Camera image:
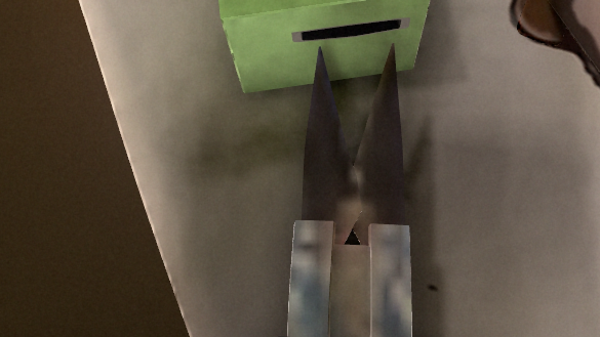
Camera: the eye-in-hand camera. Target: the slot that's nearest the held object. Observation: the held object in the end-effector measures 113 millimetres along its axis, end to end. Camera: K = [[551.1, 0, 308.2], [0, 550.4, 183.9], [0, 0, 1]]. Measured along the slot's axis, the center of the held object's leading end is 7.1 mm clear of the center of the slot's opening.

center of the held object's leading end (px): [356, 44]
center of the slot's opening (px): [351, 30]
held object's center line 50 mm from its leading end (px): [352, 268]
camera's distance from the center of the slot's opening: 13.6 cm
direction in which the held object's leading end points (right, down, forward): [0.03, -0.98, 0.20]
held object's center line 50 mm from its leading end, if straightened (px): [399, 260]
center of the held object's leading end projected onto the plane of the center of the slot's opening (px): [351, 18]
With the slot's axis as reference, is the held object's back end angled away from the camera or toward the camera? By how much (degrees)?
away, 7 degrees
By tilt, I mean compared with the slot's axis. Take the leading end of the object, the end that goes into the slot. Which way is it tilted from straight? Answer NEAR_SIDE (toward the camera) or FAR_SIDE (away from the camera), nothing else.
NEAR_SIDE
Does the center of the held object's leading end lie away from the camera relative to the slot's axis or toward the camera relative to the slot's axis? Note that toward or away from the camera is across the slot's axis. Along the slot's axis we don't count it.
toward
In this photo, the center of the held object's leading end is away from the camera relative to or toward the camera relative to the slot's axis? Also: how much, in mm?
toward, 5 mm
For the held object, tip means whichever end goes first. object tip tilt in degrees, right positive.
11
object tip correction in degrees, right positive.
-11
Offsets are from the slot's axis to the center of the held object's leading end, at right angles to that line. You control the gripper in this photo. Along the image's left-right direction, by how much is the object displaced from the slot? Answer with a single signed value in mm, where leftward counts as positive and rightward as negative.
-1 mm
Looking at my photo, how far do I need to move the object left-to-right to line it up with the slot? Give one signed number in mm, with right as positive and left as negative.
-1 mm
